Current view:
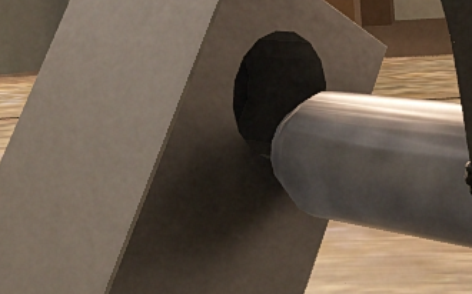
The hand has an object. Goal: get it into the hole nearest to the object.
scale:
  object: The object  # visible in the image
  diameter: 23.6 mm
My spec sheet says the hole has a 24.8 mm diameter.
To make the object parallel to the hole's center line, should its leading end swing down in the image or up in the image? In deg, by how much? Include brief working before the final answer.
Leading end at (296, 149)
30 mm back along its center line: (418, 166)
If it were straight, that would be at (418, 168)
The difference has a component of 1.3 px up in the image
At about 5.73 px/mm, that's 1.3 / 5.73 = 0.2 mm
Its rear end leans asin(0.2 / 30) = 0° that way
=> 0°
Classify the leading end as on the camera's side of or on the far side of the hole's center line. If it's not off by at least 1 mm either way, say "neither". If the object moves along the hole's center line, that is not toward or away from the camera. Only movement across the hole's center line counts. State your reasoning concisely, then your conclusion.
Leading end at (296, 149), hole at (281, 94)
Gap along the axis ≈ 3.0 mm
Pushed straight in, it lands at (286, 147)
Its miss has a component of 11.6 px away from the camera
Scale that way ≈ 3.67 px/mm
Offset = 11.6 / 3.67 = 3.2 mm
=> Far side
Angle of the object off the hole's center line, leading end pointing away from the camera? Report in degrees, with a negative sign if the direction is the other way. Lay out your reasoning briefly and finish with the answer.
Leading end at (296, 149)
30 mm back along its center line: (418, 166)
If it were straight, that would be at (418, 168)
The difference has a component of 0.4 px away from the camera
At about 3.53 px/mm, that's 0.4 / 3.53 = 0.1 mm
Its rear end leans asin(0.1 / 30) = 0° that way
=> 0
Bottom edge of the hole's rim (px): (272, 159)
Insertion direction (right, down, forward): [-0.74, -0.05, 0.67]
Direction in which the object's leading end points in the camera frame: [-0.75, -0.05, 0.66]
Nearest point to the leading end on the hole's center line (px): (292, 96)
